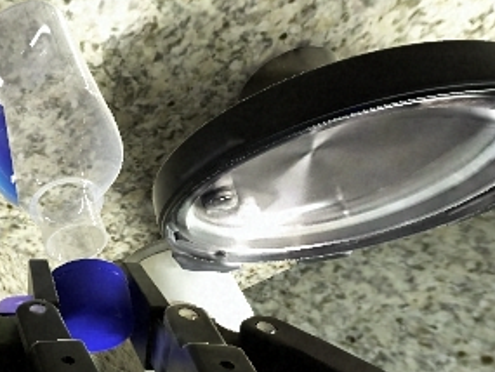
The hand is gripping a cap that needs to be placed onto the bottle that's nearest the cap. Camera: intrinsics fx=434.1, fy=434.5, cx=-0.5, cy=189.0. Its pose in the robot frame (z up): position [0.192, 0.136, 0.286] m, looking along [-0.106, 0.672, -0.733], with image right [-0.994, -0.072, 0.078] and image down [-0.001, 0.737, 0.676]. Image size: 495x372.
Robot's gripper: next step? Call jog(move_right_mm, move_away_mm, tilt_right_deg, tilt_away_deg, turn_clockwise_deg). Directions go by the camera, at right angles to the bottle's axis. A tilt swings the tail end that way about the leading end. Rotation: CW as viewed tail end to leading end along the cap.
jog(0.6, -2.1, 5, 4, 0)

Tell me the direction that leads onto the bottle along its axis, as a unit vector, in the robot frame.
[0.00, 0.00, -1.00]

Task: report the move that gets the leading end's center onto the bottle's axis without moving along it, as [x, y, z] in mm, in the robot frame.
[0.1, -2.2, 0.0]

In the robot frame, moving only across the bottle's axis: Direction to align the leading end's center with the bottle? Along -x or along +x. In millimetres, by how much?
0.1 mm +x
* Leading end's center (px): [85, 284]
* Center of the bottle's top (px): [75, 243]
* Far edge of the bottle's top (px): [80, 262]
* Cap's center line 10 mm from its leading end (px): [88, 308]
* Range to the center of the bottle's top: 17.5 cm
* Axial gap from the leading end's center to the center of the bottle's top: 18.0 mm
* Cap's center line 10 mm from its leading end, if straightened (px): [91, 308]
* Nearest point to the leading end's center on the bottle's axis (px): [86, 281]
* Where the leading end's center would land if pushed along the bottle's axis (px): [75, 246]
